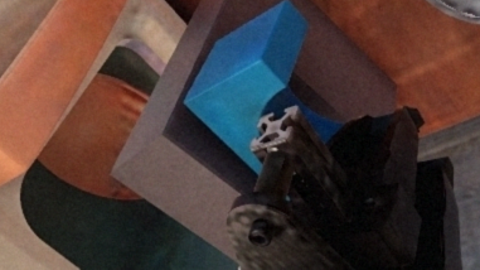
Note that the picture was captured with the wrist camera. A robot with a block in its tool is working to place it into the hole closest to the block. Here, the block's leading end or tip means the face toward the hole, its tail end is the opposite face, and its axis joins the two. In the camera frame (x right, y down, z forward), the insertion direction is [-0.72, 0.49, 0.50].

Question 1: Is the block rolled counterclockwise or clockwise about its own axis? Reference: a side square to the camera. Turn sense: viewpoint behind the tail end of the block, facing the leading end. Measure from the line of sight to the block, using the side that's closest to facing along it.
counterclockwise

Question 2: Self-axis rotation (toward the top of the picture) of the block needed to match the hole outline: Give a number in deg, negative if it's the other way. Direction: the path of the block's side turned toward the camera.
-2

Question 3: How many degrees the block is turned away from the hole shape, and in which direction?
2° clockwise

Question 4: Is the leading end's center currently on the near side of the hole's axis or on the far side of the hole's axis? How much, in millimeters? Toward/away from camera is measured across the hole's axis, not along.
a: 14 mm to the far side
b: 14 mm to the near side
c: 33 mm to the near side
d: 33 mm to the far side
c

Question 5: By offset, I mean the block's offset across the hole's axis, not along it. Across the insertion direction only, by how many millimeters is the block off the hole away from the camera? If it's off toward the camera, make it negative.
-33 mm

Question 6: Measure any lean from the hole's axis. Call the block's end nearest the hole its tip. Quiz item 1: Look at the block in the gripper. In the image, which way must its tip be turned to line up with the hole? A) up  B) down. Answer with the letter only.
B
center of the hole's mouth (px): (304, 113)
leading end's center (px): (267, 138)
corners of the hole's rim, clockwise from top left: (249, 31), (364, 135), (359, 195), (229, 85)
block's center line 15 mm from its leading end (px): (305, 121)
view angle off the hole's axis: 58°
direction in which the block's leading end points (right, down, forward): [-0.77, 0.37, 0.52]
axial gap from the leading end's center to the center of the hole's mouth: 5 mm
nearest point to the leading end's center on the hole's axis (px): (314, 107)
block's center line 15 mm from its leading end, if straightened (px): (302, 115)
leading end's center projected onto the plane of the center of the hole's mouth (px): (256, 145)
